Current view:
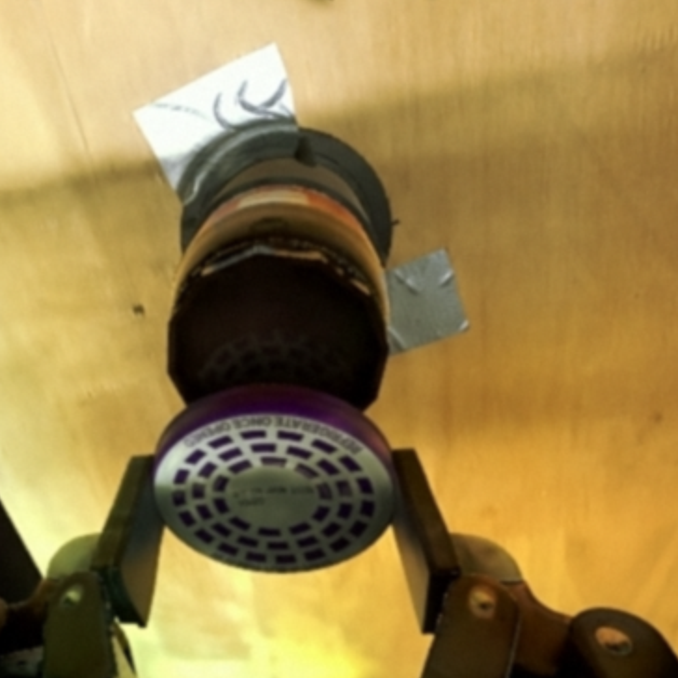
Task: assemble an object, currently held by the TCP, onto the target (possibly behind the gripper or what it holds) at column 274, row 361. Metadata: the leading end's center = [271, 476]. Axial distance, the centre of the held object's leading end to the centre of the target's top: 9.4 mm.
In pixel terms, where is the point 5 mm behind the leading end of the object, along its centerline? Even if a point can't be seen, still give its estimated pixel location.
[271, 490]
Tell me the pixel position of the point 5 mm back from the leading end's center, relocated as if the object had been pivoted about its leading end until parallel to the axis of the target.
[271, 489]
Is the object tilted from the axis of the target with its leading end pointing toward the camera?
yes
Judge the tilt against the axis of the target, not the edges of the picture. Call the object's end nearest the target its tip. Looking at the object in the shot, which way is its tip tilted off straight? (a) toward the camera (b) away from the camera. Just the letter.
a
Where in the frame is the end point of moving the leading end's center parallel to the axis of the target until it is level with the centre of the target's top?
[272, 454]
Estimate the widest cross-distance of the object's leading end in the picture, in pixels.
242 px
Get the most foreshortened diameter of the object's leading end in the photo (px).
165 px
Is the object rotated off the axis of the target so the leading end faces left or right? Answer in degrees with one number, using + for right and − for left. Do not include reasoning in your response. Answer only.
-1
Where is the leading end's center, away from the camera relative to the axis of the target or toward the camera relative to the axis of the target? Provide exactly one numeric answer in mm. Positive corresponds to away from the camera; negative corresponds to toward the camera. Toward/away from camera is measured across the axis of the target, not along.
31.3
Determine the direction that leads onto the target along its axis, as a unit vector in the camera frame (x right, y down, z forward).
[0.11, -0.44, 0.89]
